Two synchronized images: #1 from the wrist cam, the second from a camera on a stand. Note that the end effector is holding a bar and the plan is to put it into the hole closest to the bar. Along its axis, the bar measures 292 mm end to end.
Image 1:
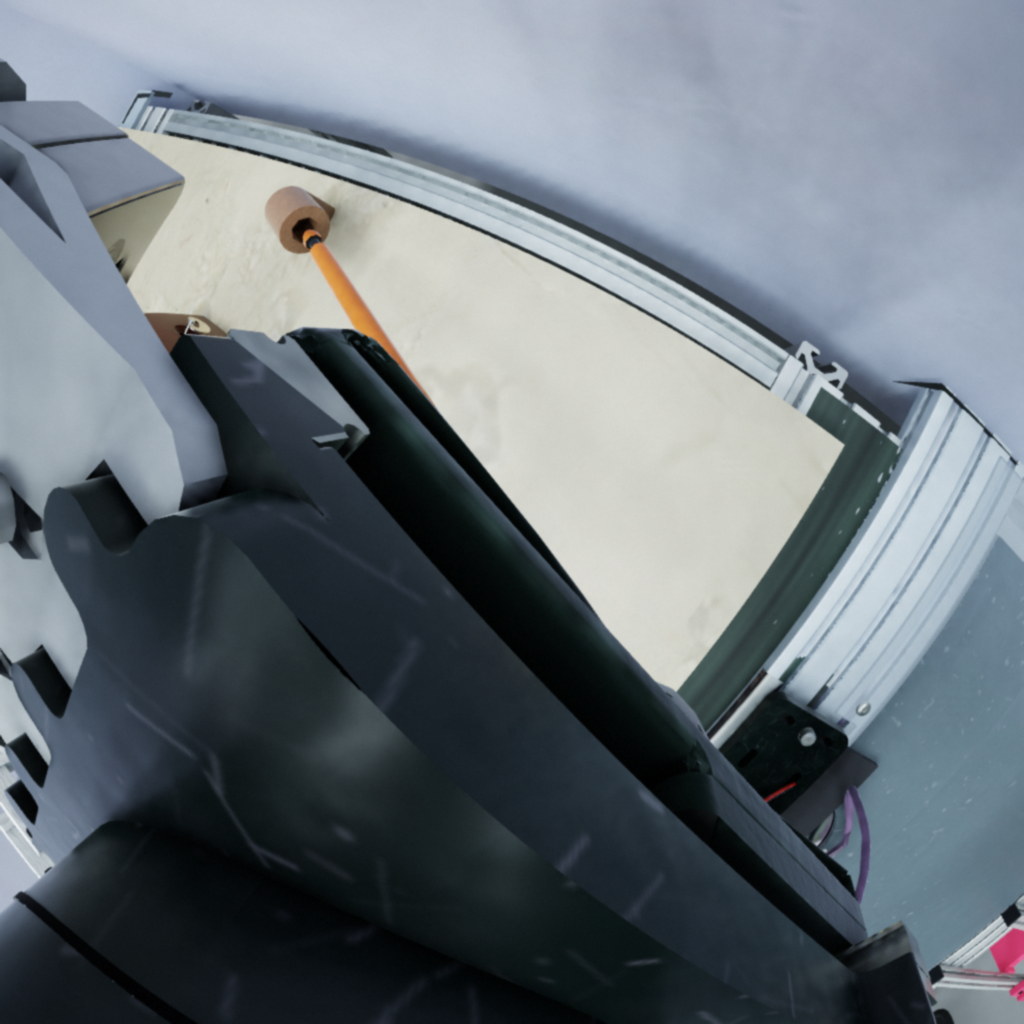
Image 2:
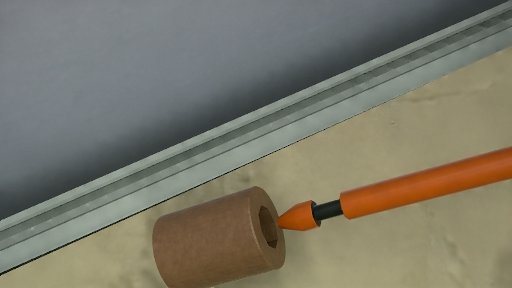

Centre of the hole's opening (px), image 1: (305, 230)
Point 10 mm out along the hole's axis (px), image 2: (294, 219)
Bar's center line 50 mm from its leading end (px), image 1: (333, 272)
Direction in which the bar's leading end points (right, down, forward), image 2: [-0.89, 0.28, 0.35]
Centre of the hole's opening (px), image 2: (268, 226)
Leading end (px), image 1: (307, 232)
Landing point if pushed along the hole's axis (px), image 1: (305, 230)
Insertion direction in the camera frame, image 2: [-0.90, 0.31, 0.31]
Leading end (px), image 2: (278, 223)
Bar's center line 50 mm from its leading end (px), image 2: (421, 186)
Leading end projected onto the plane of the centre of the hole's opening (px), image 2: (268, 226)
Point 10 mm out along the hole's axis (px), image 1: (310, 236)
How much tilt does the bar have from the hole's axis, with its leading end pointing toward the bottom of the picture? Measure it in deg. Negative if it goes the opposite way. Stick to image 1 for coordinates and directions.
0.0
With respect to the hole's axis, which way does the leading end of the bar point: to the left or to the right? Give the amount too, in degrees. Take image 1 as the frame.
Right, 2.5 degrees
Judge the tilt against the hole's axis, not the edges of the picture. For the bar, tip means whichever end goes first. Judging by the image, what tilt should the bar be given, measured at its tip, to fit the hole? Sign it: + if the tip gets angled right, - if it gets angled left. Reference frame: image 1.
-2.5°
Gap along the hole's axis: 3.9 mm
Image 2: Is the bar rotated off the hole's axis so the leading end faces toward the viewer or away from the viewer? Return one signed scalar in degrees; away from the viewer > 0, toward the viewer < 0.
+1.9
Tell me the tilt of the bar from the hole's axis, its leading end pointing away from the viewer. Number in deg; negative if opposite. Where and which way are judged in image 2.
+1.9
